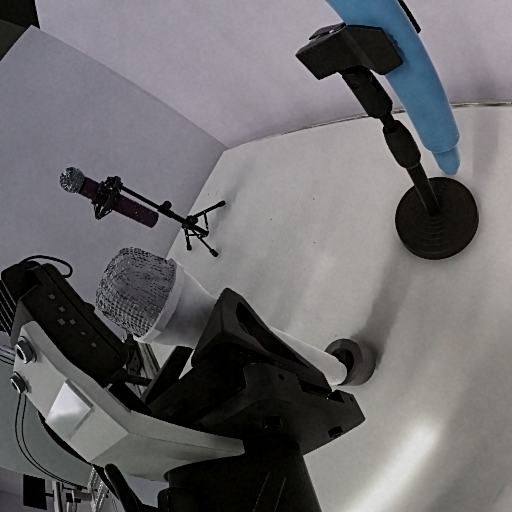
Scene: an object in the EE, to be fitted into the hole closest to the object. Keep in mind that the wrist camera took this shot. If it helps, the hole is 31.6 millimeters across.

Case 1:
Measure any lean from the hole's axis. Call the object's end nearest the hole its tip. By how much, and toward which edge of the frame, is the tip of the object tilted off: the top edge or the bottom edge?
5.4° toward the bottom edge

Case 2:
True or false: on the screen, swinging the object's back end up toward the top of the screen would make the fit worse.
True
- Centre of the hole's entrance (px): [340, 361]
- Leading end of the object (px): [337, 373]
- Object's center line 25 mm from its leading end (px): [325, 369]
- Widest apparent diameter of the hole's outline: 29 px
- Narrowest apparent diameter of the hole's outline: 25 px
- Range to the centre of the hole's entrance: 29.3 cm
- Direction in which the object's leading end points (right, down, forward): [0.69, 0.48, 0.54]
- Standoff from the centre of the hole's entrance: 4.3 mm
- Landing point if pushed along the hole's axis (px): [339, 373]
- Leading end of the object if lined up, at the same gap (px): [338, 361]
